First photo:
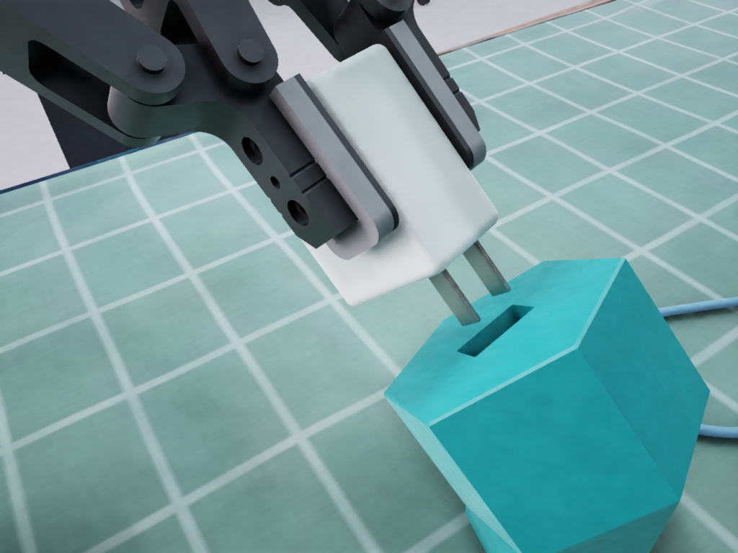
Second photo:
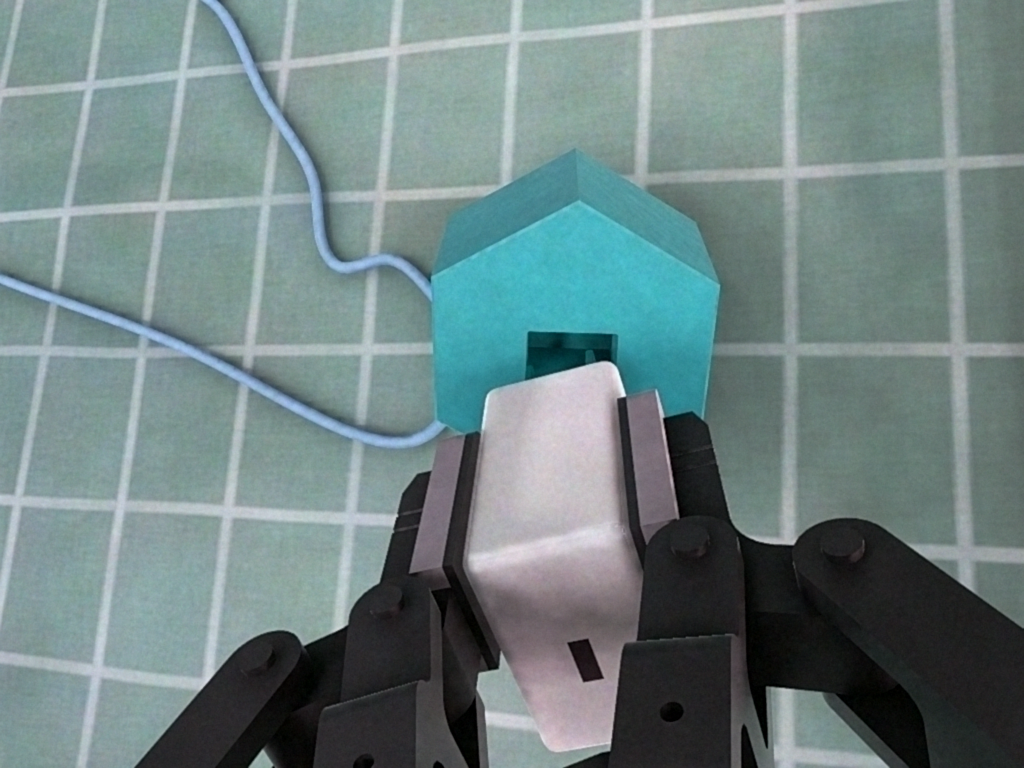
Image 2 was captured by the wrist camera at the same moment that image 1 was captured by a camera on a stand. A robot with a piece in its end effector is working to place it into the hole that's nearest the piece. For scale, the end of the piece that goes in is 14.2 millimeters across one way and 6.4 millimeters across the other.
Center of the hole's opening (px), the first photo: [494, 329]
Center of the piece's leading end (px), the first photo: [487, 308]
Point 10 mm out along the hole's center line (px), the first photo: [471, 296]
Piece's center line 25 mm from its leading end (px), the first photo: [428, 223]
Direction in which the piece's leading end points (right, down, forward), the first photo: [0.58, 0.81, 0.11]
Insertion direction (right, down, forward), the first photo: [0.58, 0.80, 0.15]
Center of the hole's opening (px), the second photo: [571, 356]
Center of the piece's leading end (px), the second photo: [562, 370]
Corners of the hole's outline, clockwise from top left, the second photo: [526, 331], [618, 333], [615, 381], [525, 378]
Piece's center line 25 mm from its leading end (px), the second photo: [561, 438]
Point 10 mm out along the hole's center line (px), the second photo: [572, 379]
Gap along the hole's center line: 5 mm
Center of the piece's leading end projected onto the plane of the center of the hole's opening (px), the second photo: [562, 358]
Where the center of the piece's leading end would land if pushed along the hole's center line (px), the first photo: [499, 324]
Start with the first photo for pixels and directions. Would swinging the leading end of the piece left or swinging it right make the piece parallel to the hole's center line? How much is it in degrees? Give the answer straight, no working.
0.2° left
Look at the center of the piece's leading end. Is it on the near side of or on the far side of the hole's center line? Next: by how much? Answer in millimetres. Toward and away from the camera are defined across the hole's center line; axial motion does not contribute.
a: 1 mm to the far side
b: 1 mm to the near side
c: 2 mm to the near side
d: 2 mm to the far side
a
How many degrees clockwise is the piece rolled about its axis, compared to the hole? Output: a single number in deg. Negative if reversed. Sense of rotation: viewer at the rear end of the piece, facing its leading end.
-18.9
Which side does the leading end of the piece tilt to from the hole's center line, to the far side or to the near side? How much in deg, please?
2.8° to the near side
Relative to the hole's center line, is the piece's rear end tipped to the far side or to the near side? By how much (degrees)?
2.8° to the far side
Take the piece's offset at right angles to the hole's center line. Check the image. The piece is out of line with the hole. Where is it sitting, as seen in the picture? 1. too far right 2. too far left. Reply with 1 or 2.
1
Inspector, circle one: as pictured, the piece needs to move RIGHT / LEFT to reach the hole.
Left
